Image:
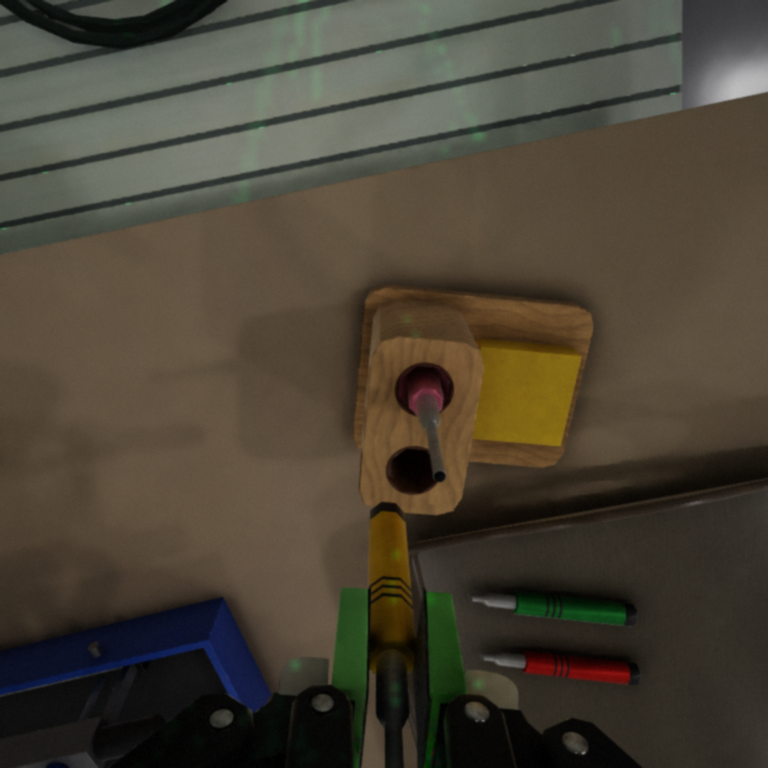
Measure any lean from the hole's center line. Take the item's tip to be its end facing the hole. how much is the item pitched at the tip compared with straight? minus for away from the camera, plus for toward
-5°

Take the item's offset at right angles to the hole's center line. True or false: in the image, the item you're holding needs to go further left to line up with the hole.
False

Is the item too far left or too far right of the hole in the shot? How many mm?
Left, 11.9 mm
